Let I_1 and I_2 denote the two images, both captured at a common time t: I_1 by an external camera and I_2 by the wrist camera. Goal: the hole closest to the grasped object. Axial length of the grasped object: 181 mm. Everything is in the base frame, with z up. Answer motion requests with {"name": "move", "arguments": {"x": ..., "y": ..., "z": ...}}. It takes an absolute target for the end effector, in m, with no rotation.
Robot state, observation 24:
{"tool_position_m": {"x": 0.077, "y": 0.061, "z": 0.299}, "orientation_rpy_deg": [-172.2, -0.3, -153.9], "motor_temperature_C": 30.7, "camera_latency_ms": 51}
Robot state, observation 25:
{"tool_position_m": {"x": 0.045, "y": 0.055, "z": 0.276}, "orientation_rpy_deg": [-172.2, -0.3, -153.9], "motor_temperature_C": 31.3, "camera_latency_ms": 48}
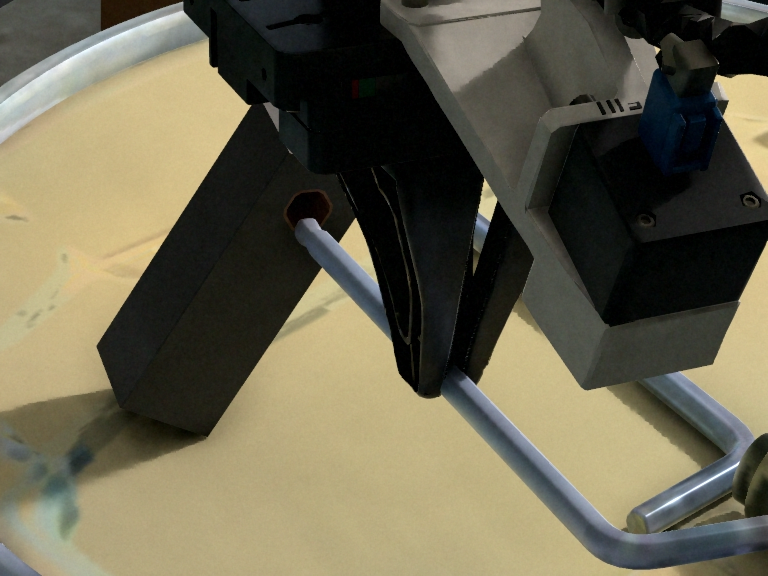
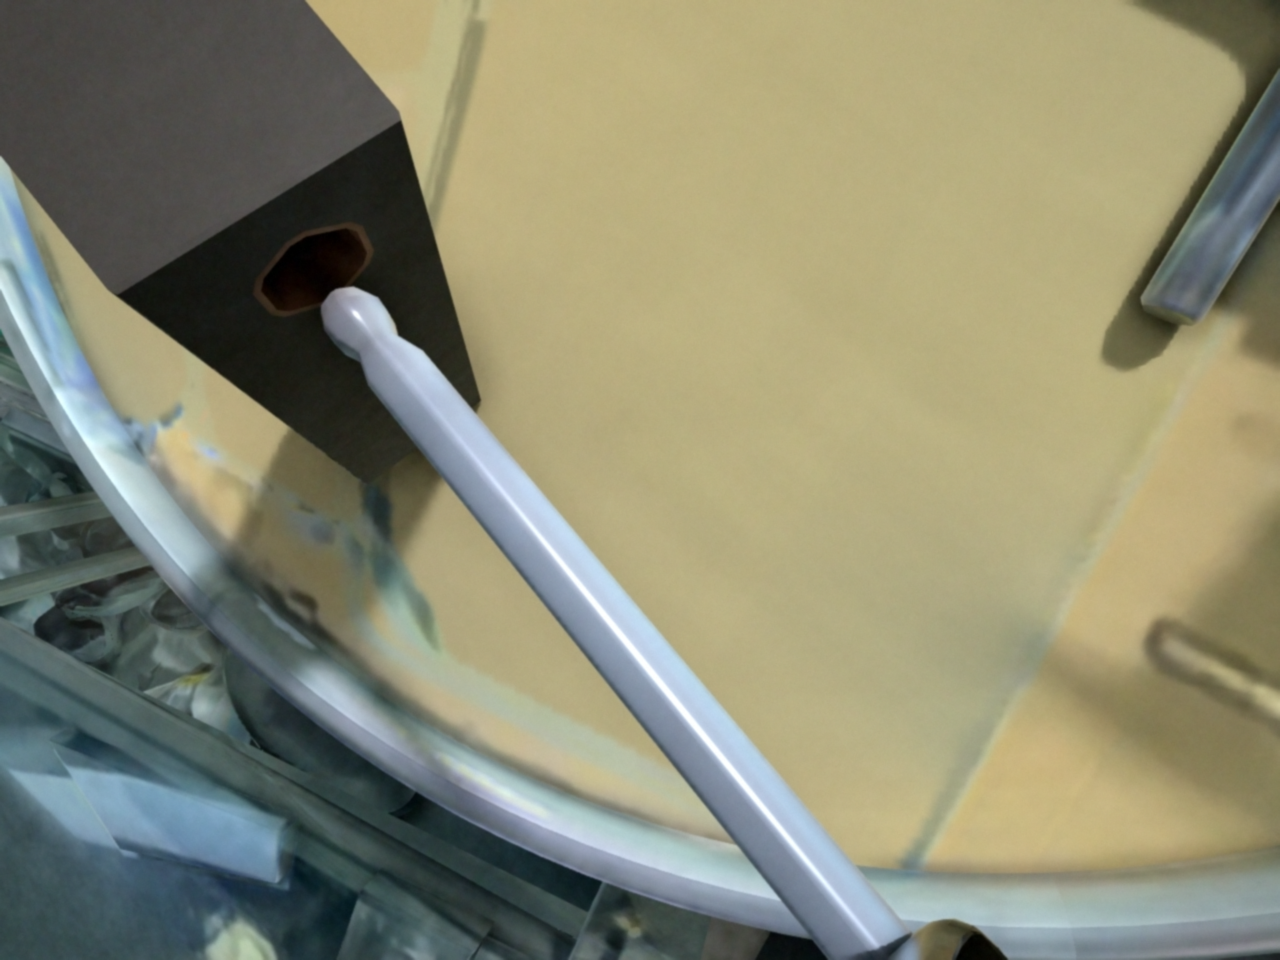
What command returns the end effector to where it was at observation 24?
{"name": "move", "arguments": {"x": 0.077, "y": 0.061, "z": 0.299}}
